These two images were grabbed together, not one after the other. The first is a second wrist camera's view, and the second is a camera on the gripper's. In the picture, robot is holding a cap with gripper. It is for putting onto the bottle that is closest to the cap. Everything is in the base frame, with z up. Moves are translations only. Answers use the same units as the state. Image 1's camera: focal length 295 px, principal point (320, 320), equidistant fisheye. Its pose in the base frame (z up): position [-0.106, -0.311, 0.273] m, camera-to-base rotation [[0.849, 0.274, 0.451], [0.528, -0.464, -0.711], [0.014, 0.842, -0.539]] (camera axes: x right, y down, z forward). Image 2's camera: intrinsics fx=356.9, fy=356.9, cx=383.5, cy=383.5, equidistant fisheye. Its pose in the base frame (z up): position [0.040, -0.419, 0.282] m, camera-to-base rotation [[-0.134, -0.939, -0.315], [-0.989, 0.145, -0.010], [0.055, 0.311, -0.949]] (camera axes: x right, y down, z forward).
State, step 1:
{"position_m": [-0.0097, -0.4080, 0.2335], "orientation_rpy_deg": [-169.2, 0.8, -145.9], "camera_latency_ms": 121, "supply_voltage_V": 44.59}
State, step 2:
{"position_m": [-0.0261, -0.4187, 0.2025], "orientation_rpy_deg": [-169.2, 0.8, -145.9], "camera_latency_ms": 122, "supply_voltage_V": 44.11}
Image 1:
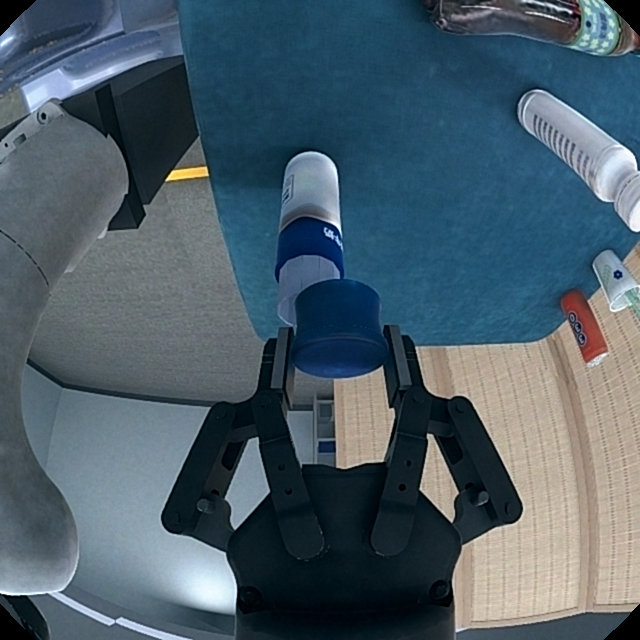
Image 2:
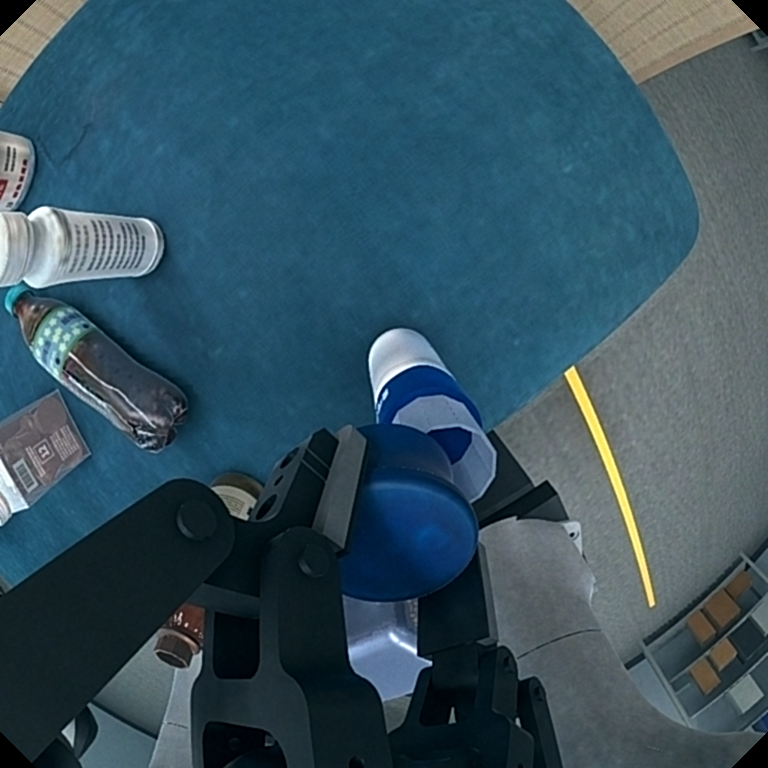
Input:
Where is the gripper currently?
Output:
[-0.0261, -0.4187, 0.2025]
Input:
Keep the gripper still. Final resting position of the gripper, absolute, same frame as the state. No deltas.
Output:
[-0.0261, -0.4187, 0.2025]
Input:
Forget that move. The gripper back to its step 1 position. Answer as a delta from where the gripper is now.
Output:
[0.0164, 0.0107, 0.0310]
